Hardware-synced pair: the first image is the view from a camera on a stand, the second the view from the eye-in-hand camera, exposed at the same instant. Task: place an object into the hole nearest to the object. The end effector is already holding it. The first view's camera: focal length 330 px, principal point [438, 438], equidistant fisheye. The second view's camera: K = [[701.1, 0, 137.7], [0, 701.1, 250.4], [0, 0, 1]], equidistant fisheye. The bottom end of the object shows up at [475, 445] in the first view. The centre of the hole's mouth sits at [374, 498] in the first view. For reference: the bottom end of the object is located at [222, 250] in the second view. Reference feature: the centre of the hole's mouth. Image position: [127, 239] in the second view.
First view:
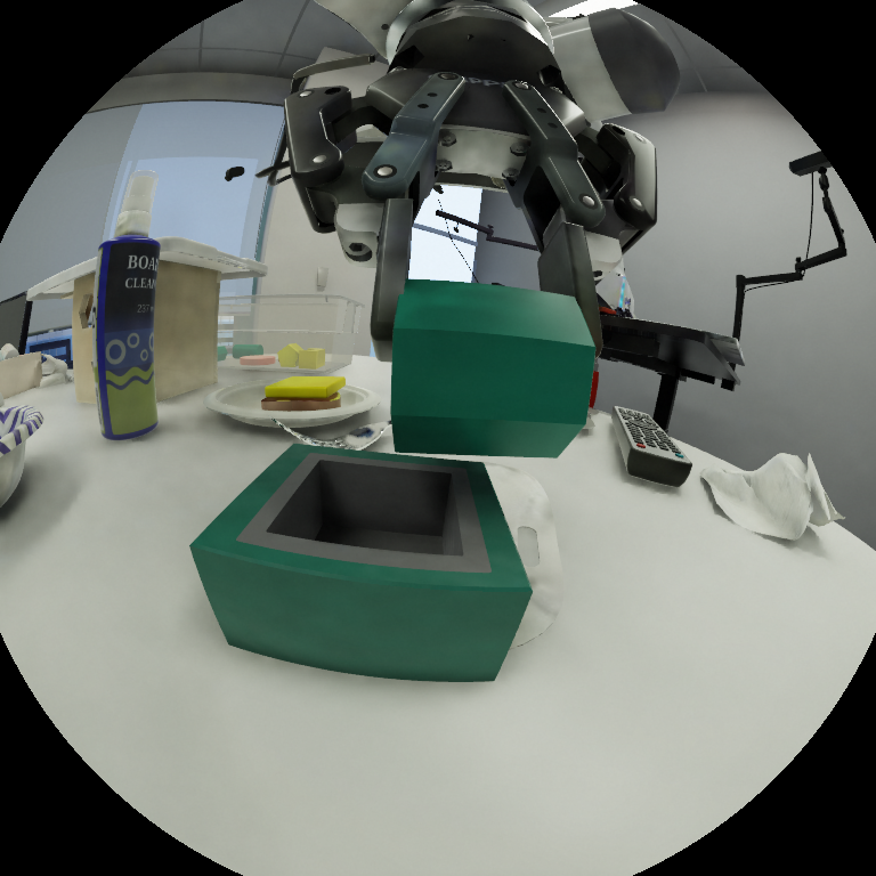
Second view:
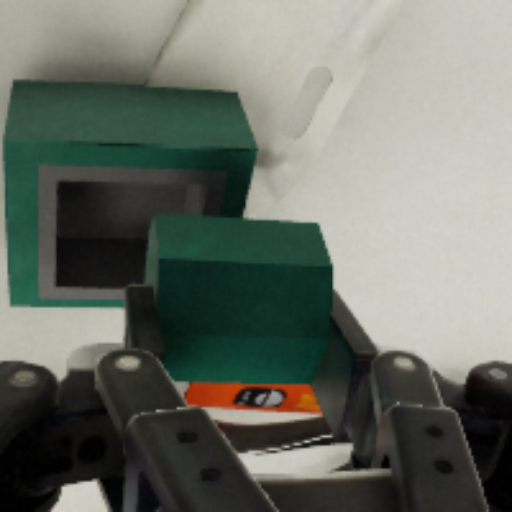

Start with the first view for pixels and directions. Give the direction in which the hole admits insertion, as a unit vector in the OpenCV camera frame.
[-0.11, 0.94, 0.31]
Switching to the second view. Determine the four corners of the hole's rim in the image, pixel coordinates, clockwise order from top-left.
[56, 180], [207, 185], [187, 289], [54, 287]
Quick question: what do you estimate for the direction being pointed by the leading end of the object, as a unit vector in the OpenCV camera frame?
[-0.02, -0.64, 0.77]
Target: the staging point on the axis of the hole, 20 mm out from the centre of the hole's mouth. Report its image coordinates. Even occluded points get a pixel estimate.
[131, 288]
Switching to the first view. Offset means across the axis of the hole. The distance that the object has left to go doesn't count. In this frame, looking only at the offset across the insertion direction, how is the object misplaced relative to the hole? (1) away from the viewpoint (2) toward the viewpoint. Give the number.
1
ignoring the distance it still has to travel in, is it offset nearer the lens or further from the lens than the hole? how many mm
further from the lens, 9.3 mm
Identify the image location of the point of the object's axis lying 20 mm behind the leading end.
[481, 367]
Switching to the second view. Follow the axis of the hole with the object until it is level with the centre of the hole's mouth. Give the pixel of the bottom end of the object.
[214, 218]
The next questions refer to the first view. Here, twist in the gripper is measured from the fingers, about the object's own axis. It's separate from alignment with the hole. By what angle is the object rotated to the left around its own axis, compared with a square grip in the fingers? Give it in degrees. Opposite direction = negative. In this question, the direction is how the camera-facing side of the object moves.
1
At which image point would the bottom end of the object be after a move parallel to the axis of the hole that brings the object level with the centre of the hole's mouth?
[467, 491]
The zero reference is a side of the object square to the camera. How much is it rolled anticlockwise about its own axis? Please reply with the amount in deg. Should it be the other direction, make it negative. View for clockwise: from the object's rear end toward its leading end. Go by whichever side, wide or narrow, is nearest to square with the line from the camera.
10
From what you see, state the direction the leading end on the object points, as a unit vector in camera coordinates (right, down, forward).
[-0.06, 0.96, 0.29]
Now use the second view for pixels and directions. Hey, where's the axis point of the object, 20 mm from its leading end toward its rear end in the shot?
[230, 302]
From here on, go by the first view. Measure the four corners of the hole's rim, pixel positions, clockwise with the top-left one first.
[320, 459], [451, 473], [463, 556], [265, 531]
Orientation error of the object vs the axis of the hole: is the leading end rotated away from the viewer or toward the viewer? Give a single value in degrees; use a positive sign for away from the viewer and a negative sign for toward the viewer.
-1
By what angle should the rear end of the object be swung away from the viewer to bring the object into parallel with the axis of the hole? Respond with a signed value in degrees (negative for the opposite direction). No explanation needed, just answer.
-1
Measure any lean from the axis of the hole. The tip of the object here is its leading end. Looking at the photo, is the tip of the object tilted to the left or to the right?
To the right.
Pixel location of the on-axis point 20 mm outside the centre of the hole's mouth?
[378, 420]
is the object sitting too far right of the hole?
yes
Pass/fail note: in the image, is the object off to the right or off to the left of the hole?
Off to the right
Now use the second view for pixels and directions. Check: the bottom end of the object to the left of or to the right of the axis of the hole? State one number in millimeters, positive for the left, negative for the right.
-25.4
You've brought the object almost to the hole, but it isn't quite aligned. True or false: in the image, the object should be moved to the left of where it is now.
True
